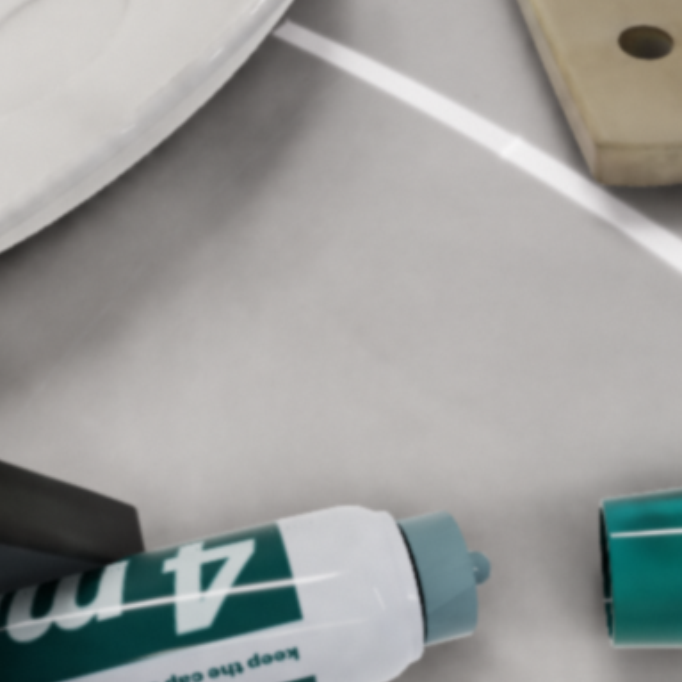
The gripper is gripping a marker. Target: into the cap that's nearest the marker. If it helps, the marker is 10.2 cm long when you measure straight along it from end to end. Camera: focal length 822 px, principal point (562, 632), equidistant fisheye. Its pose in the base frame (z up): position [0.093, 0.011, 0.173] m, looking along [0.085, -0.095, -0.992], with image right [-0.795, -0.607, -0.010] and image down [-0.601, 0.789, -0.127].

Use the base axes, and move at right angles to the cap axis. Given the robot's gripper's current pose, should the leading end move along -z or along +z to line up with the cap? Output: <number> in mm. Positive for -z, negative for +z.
-0.4
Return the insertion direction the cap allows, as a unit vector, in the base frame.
[-0.75, -0.66, 0.00]
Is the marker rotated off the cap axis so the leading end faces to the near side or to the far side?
Far side
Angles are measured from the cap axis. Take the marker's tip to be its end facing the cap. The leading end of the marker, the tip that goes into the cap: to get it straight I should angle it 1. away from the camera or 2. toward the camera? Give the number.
2
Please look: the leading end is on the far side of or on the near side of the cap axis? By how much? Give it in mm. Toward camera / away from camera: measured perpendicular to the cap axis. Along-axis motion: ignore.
Unclear from this view: probably between 3.0 mm to the near side and 11.0 mm to the far side. A closer look or another angle would help.
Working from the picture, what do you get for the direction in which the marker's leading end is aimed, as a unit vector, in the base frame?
[-0.54, -0.77, -0.34]
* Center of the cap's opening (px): (606, 573)
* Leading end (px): (490, 564)
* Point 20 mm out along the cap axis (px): (405, 589)
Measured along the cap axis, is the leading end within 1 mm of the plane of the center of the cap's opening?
No
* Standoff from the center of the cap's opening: 11.4 mm
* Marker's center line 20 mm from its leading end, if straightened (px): (299, 581)
